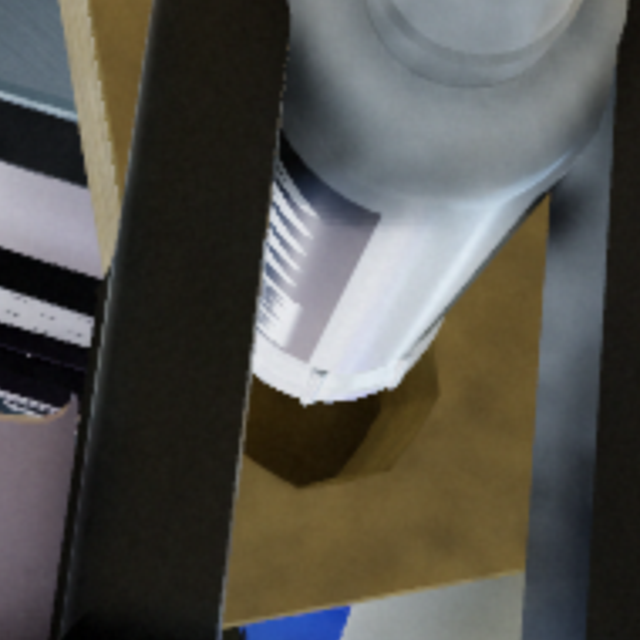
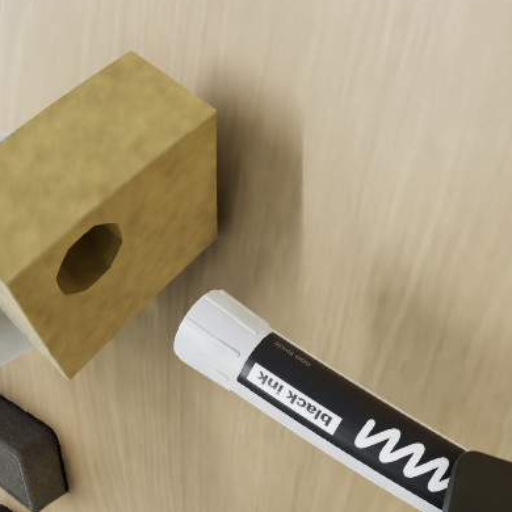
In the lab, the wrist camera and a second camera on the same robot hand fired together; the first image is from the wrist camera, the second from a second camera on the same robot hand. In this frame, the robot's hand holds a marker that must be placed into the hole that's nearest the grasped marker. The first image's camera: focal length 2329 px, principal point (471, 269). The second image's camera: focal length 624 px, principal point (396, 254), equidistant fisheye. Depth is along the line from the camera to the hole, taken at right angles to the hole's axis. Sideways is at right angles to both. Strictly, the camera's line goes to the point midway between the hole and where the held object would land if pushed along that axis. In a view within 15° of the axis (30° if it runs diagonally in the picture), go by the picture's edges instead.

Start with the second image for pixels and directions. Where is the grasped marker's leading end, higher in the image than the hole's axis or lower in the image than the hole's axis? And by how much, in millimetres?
6.1 mm higher
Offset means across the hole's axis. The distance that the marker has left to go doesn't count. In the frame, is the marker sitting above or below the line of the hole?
Above
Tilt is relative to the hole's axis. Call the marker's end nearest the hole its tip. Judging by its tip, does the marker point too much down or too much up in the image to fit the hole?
down
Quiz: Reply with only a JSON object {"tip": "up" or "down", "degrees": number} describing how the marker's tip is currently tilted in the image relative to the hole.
{"tip": "down", "degrees": 5}
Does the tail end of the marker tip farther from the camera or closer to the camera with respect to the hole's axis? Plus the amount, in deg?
3° closer
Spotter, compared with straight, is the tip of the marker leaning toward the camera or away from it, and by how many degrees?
Away from the camera, 3°
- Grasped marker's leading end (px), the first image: (328, 289)
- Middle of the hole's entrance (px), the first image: (323, 369)
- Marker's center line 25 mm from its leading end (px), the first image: (351, 240)
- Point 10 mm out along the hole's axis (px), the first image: (339, 363)
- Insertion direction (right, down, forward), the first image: [-0.21, 0.10, 0.97]
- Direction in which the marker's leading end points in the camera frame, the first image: [-0.13, 0.15, 0.98]
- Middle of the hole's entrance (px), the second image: (90, 259)
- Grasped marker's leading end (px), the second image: (198, 322)
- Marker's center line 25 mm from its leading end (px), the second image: (281, 379)
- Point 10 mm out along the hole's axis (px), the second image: (114, 281)
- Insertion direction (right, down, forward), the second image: [-0.80, -0.58, 0.14]
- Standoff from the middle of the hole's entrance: 35.7 mm
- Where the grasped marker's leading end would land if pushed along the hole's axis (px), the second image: (101, 238)
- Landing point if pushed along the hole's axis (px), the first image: (273, 324)
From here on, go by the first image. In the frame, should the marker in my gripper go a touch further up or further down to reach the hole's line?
down
